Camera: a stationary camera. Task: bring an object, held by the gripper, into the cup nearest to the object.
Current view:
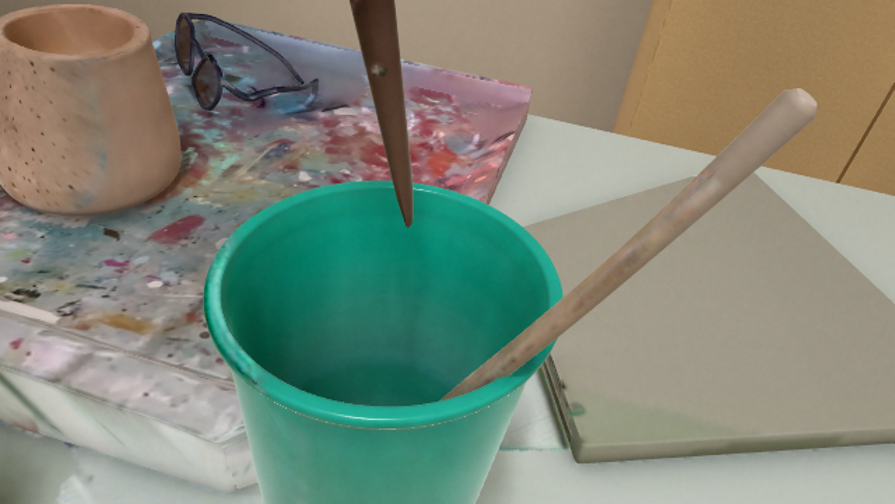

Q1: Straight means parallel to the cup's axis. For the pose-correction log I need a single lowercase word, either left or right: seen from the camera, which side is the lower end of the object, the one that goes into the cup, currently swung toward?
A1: right
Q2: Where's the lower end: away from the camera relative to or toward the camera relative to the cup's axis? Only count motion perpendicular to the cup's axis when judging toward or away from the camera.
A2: toward
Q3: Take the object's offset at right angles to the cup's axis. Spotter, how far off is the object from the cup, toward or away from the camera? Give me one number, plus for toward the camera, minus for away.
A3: +3.1 mm
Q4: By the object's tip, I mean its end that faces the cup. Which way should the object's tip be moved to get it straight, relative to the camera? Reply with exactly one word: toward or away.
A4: toward
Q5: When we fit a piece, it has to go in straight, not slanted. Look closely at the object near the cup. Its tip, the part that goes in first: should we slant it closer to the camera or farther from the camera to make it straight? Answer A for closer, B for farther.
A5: A
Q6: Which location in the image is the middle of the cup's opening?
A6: [390, 271]
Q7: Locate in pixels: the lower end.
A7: [409, 220]
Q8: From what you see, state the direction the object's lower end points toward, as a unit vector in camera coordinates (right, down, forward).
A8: [0.09, 0.76, 0.64]
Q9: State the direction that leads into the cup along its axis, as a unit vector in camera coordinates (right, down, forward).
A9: [-0.11, 0.79, 0.60]
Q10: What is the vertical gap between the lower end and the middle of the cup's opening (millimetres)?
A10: 17.8
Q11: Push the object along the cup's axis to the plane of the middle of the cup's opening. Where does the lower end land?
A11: [404, 281]
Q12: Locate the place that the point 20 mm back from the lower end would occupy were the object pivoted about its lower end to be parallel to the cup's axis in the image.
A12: [416, 139]
